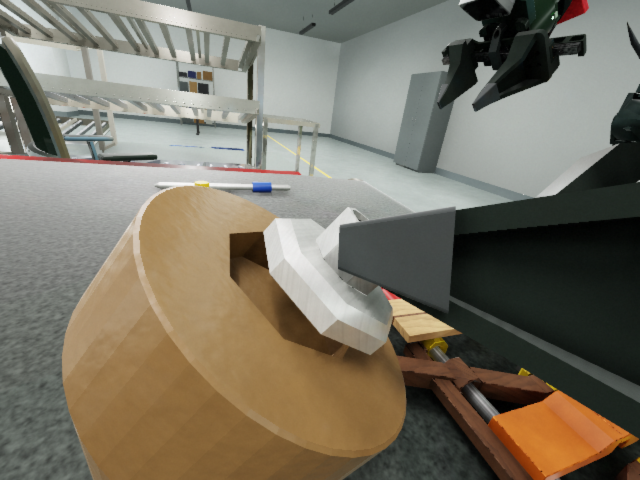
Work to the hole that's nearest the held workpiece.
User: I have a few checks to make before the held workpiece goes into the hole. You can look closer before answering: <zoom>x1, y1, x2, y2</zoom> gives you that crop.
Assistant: <zoom>130, 130, 480, 480</zoom>
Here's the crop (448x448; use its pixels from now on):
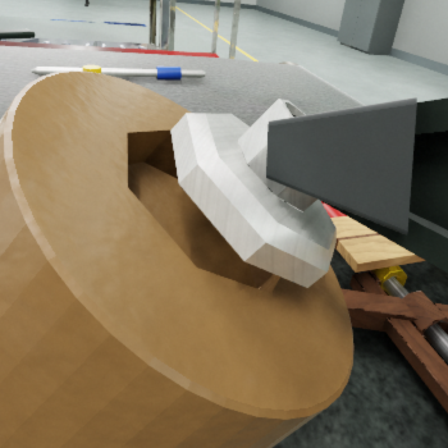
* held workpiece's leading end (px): (248, 197)
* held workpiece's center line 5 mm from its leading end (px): (262, 184)
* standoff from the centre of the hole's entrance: 8 mm
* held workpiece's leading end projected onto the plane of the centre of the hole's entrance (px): (227, 218)
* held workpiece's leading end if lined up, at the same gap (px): (233, 178)

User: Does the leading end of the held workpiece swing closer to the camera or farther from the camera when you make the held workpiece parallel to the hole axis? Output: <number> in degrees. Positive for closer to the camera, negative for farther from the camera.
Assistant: 1

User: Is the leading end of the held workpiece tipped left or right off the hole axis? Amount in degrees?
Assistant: left, 2 degrees

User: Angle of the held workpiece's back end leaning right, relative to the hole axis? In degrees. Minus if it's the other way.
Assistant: 2

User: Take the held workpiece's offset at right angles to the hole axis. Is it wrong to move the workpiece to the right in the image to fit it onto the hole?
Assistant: Yes

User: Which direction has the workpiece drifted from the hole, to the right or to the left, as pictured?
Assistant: It has drifted to the right.

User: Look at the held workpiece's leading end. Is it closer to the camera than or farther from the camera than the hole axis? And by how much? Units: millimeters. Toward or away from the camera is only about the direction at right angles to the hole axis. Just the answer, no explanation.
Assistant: closer, 2 mm

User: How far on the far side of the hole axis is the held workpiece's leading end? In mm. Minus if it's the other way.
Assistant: -2
